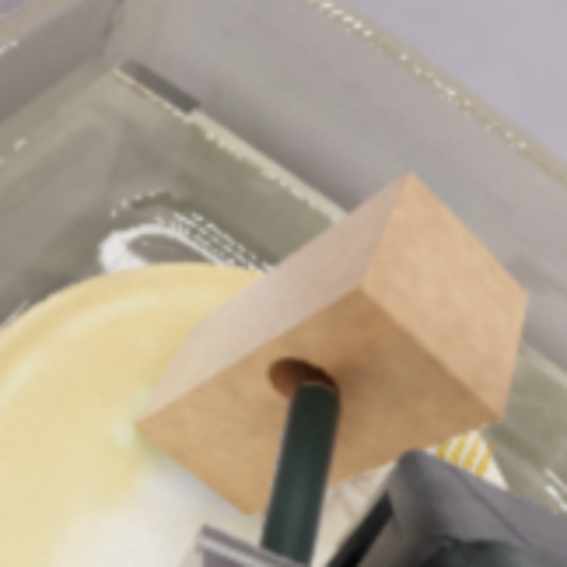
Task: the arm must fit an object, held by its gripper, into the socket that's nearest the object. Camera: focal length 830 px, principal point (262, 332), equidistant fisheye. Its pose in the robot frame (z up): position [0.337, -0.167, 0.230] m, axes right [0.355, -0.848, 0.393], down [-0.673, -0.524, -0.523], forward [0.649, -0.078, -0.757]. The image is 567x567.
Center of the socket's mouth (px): (303, 384)
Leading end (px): (318, 391)
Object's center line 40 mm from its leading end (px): (290, 531)
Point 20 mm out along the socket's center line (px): (275, 446)
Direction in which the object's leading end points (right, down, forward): [0.19, -0.69, 0.70]
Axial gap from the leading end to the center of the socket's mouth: 2 mm
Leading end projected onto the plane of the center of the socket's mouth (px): (321, 385)

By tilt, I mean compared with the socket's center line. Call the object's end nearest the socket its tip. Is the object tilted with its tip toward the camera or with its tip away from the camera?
It's tilted 3.9° with its tip away from the camera.

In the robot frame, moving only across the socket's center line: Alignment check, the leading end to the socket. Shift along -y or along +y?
+y

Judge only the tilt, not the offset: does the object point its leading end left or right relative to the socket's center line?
Left

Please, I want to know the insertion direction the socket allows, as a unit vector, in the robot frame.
[1.00, 0.00, 0.00]

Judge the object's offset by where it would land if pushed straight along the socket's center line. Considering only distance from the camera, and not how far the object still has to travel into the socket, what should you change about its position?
Move it farther from the camera

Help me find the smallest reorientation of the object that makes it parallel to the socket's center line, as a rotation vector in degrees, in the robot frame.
[0, -6, -8]

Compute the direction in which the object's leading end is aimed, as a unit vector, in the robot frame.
[0.98, 0.14, -0.10]
